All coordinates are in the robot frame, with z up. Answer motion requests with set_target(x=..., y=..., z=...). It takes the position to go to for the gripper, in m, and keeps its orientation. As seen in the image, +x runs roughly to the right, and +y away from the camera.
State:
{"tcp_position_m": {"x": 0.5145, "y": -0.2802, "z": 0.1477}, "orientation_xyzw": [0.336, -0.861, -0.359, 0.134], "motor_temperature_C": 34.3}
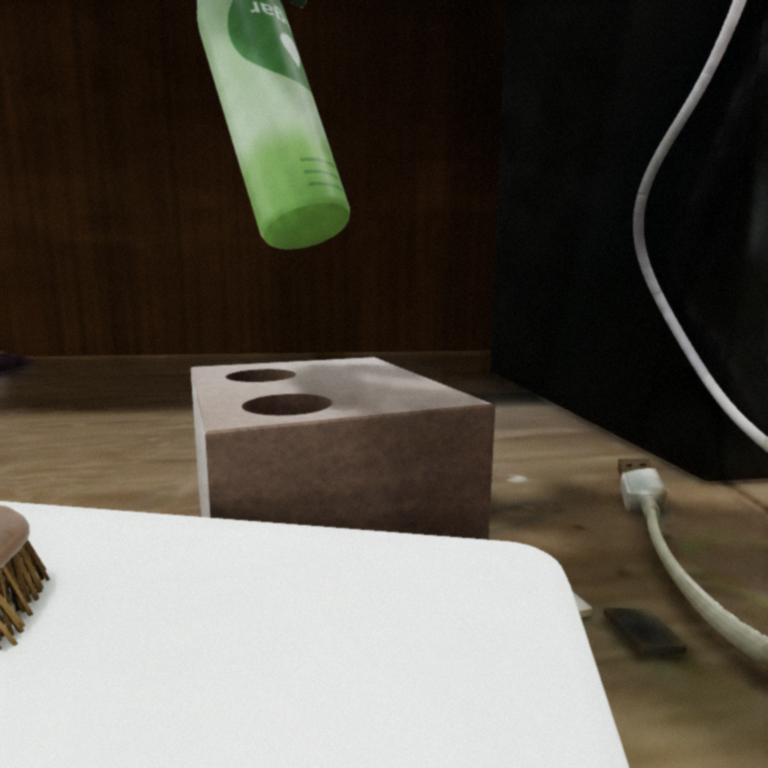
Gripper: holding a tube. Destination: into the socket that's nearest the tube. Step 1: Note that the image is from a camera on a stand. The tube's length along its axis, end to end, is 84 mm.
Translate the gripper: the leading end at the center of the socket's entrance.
set_target(x=0.5083, y=-0.2740, z=0.1094)
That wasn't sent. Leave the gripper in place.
set_target(x=0.5145, y=-0.2802, z=0.1477)
